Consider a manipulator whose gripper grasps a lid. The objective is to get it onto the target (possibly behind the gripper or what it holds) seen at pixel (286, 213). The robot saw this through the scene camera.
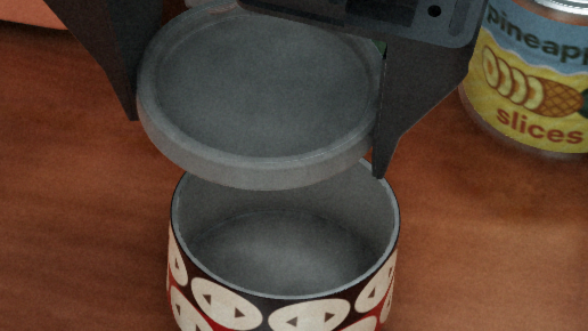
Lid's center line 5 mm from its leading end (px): (263, 88)
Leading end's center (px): (262, 102)
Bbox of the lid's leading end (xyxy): [136, 17, 386, 192]
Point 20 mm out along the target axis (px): (290, 162)
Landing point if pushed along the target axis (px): (256, 184)
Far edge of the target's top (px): (292, 131)
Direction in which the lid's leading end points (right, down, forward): [-0.11, 0.74, 0.67]
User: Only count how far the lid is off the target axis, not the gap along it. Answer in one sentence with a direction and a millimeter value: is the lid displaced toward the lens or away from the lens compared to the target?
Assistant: It is displaced 10.3 mm away from the lens.
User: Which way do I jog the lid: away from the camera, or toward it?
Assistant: toward
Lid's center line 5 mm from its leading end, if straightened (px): (263, 88)
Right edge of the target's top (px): (401, 222)
